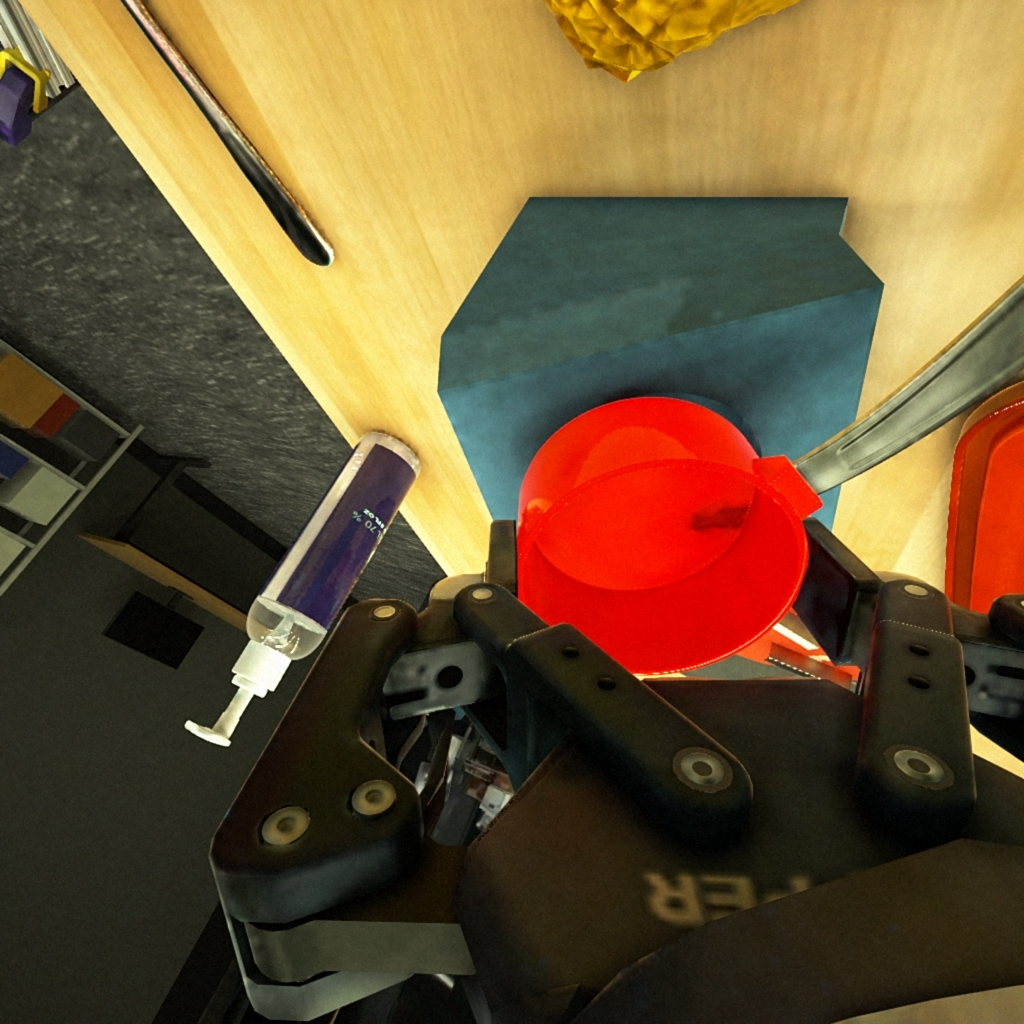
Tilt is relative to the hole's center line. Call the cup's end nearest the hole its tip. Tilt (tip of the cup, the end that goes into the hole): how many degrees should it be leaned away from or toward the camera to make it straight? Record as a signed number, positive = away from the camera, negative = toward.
-12.1°
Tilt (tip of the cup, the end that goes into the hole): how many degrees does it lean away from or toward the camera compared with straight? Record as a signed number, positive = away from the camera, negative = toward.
12.1°
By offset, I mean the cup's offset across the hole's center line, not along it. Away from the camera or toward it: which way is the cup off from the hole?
toward
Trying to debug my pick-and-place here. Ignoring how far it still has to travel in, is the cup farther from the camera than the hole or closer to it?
Closer
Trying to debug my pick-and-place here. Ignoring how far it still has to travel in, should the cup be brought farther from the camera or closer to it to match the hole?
Farther
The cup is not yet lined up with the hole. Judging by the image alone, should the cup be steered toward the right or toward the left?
Toward the right
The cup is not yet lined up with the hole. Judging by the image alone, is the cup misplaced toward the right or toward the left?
Toward the left
